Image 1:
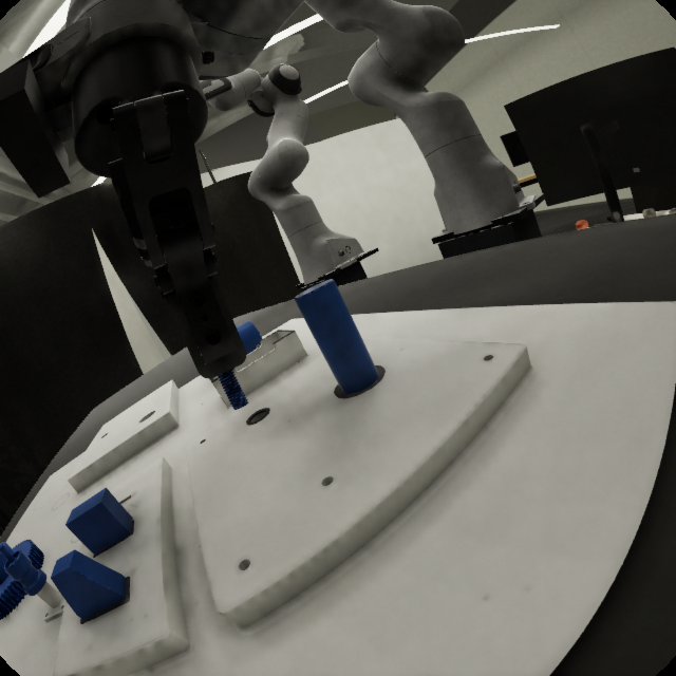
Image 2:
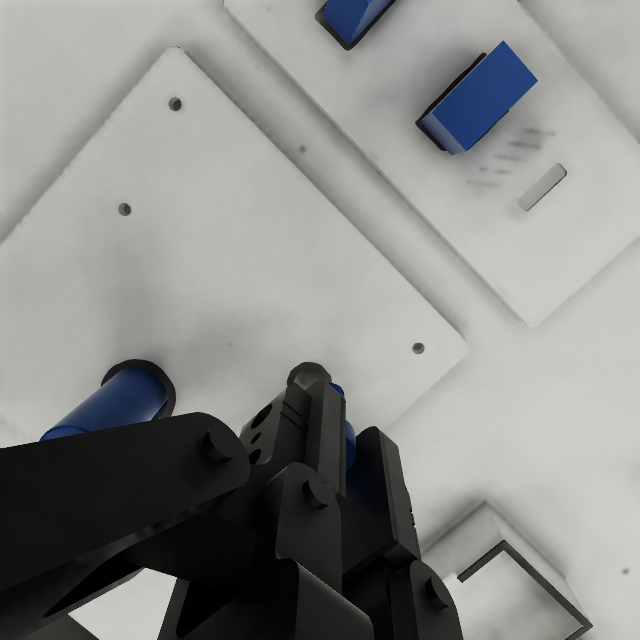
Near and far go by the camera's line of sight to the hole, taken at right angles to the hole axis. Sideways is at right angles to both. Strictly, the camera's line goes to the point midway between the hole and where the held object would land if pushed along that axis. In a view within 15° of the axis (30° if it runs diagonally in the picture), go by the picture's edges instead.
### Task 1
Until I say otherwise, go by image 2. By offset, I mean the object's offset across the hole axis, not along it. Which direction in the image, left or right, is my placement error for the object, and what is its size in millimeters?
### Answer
Right, 5.8 mm
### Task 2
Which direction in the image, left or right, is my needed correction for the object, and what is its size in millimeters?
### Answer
Left, 5.8 mm
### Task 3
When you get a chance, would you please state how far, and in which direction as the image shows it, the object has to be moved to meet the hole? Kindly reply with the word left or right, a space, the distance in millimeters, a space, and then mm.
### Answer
left 5.8 mm
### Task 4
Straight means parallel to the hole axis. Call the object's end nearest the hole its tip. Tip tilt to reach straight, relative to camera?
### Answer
8° away from the camera.
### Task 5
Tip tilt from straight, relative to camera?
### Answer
8° toward the camera.
